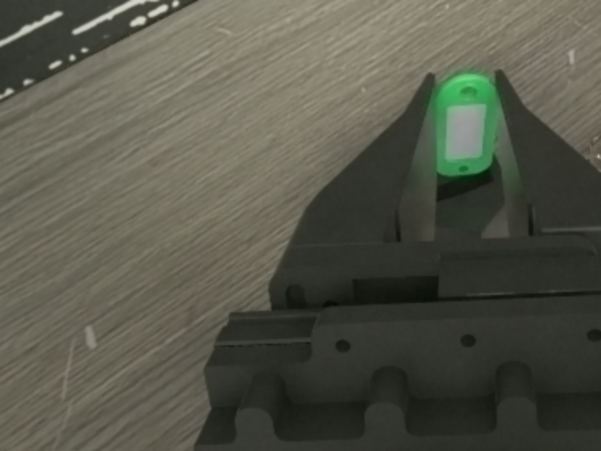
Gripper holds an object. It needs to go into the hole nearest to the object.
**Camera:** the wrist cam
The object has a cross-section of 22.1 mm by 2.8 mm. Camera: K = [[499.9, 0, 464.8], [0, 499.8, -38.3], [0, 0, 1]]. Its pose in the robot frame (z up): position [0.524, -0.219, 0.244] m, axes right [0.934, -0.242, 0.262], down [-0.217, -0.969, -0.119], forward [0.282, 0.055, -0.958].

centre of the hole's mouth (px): (461, 185)
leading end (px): (462, 173)
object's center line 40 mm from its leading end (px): (467, 97)
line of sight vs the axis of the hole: 36.0°
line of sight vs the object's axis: 37.1°
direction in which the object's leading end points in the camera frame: [-0.04, 0.86, 0.50]
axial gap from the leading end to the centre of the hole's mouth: 11.7 mm
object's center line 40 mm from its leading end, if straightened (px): (456, 97)
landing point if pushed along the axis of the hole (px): (464, 192)
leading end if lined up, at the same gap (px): (460, 166)
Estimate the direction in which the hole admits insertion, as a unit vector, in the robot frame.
[0.00, -0.82, -0.57]
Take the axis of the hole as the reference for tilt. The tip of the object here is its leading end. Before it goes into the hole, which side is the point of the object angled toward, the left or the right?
It's angled toward the left.
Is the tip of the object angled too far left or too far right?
Too far left
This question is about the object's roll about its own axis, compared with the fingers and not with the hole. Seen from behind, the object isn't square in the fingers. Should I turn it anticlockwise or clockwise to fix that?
clockwise
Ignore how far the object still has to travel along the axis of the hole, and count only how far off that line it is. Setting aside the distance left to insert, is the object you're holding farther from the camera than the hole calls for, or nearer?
Nearer
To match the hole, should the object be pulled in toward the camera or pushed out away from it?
Pushed out
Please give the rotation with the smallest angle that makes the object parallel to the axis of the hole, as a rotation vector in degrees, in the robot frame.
[-2, -3, 4]
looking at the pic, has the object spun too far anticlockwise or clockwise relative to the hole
clockwise
